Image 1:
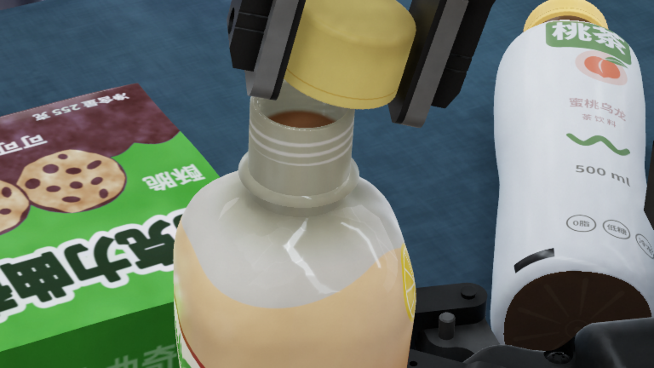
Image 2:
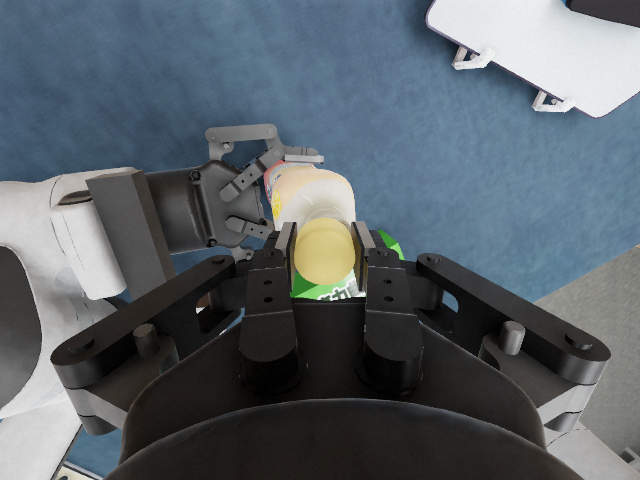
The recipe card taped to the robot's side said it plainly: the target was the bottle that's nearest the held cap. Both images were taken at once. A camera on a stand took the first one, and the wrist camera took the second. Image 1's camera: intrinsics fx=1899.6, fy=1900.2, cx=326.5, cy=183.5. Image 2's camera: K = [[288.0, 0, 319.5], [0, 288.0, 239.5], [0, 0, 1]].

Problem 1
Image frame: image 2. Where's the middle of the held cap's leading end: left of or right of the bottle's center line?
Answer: Left
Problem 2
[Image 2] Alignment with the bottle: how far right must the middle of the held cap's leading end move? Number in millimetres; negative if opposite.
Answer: 8
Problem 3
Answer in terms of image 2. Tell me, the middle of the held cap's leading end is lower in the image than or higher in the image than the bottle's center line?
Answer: Higher
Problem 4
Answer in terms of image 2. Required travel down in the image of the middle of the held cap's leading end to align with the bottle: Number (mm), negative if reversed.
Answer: 1
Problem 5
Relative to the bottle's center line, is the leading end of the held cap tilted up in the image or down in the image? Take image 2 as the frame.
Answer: Up
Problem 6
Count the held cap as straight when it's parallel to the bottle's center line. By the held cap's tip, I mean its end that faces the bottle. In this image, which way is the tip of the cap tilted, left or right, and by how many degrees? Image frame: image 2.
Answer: Right, 13 degrees
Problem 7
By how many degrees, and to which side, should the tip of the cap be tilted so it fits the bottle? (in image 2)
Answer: 13° to the left
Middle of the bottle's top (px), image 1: (302, 101)
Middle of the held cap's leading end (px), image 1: (335, 75)
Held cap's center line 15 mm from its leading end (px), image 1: (352, 22)
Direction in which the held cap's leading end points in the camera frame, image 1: [-0.26, 0.82, 0.51]
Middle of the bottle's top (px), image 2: (333, 239)
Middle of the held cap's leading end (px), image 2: (324, 244)
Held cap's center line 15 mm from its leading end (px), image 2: (324, 256)
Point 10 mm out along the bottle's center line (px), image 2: (338, 246)
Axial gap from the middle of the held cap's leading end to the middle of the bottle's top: 8 mm
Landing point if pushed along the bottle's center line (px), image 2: (320, 238)
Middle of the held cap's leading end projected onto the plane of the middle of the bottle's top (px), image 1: (333, 104)
